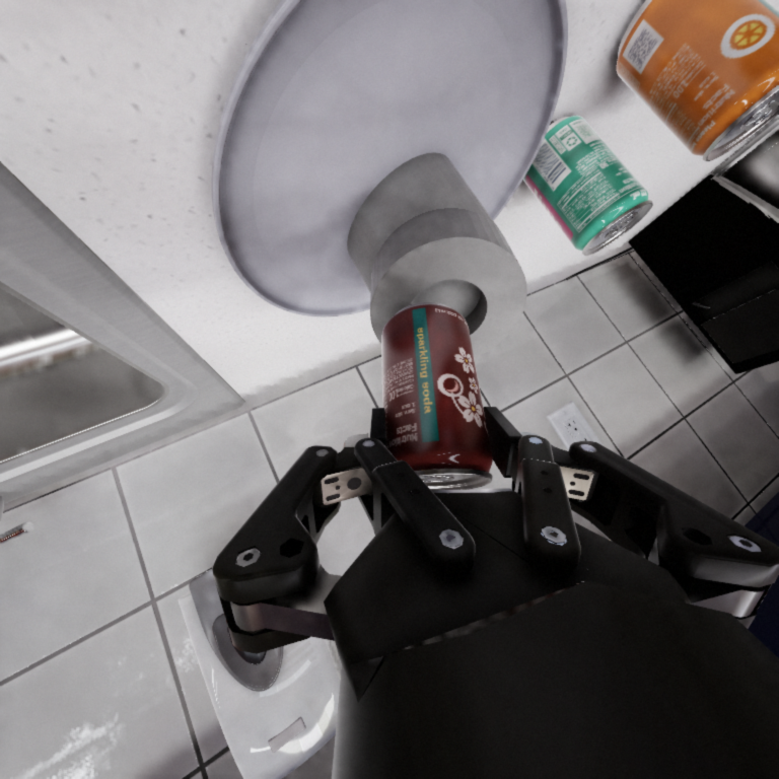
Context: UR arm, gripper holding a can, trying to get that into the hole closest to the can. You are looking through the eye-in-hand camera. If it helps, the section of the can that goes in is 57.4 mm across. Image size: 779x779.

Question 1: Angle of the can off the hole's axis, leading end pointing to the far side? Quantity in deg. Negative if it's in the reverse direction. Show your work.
If it were straight, the can would be seen about 40° from end-on
It's seen about 51° from end-on
Its back end leans 51 - 40 = 11° to the far side, so its leading end points to the near side
=> -11
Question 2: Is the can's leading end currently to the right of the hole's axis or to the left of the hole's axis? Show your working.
Leading end at (423, 325), hole at (446, 315)
Gap along the axis ≈ 21.3 mm
Pushed straight in, it lands at (420, 306)
Its miss has a component of 23.7 px left
Scale that way ≈ 1.38 px/mm
Offset = 23.7 / 1.38 = 17.2 mm
=> Left
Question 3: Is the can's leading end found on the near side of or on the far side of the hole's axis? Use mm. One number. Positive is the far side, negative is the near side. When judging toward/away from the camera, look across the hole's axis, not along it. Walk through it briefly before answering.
Leading end at (423, 325), hole at (446, 315)
Gap along the axis ≈ 21.3 mm
Pushed straight in, it lands at (420, 306)
Its miss has a component of 14.3 px to the near side
Scale that way ≈ 1.09 px/mm
Offset = 14.3 / 1.09 = 13.1 mm
=> -13.1
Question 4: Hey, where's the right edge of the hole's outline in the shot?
(487, 306)
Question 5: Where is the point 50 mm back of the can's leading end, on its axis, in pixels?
(429, 390)
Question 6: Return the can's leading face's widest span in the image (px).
70 px
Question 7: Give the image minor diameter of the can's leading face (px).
45 px
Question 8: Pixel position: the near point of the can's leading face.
(417, 301)
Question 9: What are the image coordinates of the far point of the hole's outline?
(450, 343)
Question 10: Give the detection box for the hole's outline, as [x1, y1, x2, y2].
[407, 279, 487, 344]
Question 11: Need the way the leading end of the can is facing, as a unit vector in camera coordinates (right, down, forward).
[-0.02, -0.89, 0.46]
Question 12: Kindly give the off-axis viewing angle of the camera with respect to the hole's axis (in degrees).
39°
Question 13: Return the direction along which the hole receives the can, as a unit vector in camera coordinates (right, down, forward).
[-0.02, -0.79, 0.62]
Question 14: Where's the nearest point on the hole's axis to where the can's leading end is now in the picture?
(450, 334)
